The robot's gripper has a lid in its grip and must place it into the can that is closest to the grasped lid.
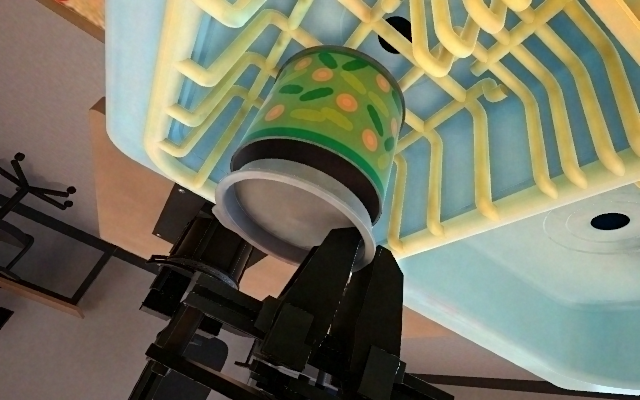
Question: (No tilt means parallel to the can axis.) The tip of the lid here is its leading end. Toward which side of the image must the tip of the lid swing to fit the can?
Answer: Left
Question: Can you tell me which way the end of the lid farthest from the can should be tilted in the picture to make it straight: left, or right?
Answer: Right
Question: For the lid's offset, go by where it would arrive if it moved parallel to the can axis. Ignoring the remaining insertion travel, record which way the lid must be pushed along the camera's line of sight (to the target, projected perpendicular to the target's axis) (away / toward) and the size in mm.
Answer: Toward, 3.9 mm
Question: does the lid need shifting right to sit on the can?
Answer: no
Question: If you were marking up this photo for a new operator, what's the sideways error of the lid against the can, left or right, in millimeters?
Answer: Right, 1.2 mm
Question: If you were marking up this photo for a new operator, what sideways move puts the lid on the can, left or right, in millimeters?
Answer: Left, 1.2 mm
